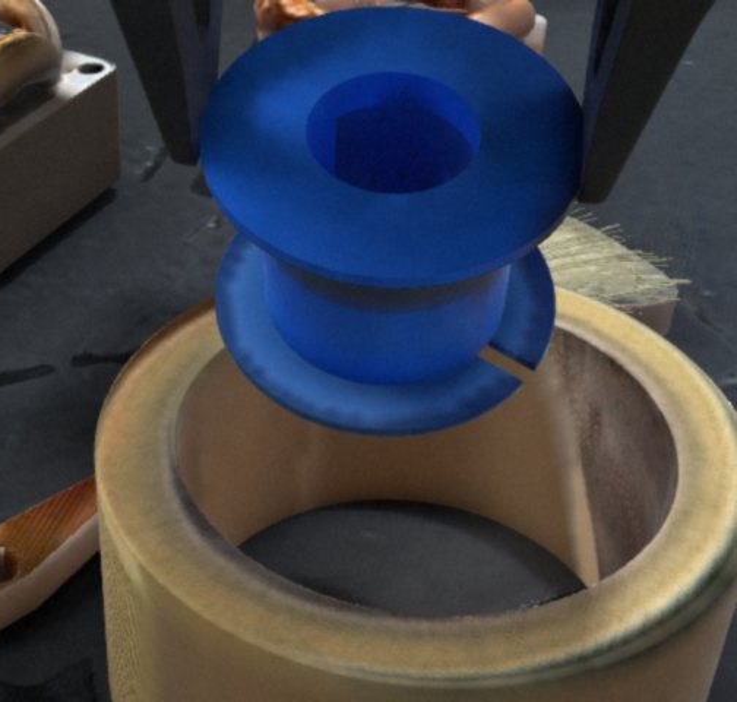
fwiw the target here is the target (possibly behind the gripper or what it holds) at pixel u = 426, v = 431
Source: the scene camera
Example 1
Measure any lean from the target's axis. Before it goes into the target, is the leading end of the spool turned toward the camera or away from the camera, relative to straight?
away

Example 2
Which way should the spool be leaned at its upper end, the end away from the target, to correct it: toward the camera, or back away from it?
Back away from it
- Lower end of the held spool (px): x=384, y=298
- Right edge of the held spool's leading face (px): x=555, y=313
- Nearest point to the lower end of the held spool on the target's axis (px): x=441, y=301
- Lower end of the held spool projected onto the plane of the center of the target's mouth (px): x=373, y=428
